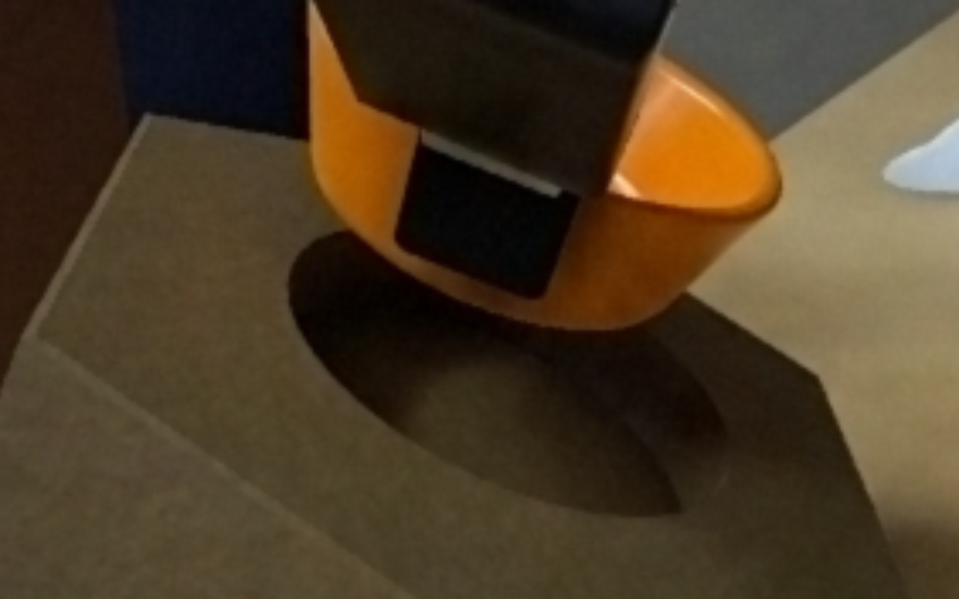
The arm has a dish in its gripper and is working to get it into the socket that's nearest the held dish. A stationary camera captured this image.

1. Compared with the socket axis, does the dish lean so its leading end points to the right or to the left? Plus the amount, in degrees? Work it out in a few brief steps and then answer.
Leading end at [495, 225]
10 mm back along its center line: [518, 173]
If it were straight, that would be at [521, 173]
The difference has a component of 2.4 px to the left
At about 6.37 px/mm, that's 2.4 / 6.37 = 0.4 mm
Its rear end leans asin(0.4 / 10) = 2° that way, so its leading end points to the right
Answer: 2 degrees right
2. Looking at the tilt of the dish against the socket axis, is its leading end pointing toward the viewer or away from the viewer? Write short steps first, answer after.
Leading end at [495, 225]
10 mm back along its center line: [518, 173]
If it were straight, that would be at [521, 173]
The difference has a component of 1.2 px toward the viewer
At about 2.13 px/mm, that's 1.2 / 2.13 = 0.6 mm
Its rear end leans asin(0.6 / 10) = 3° that way, so its leading end points away from the viewer
Answer: Away
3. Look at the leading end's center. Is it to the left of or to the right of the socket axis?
Left
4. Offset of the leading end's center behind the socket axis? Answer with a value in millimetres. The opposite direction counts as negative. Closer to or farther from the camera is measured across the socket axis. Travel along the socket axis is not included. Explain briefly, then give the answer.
Leading end at [495, 225], socket at [521, 359]
Gap along the axis ≈ 10.6 mm
Pushed straight in, it lands at [469, 279]
Its miss has a component of 48.0 px away from the viewer
Scale that way ≈ 2.7 px/mm
Offset = 48.0 / 2.7 = 17.8 mm
Answer: 17.8
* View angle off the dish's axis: 65 degrees
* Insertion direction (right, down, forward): [-0.47, 0.82, 0.33]
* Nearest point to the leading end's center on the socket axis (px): [551, 302]
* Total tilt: 4 degrees
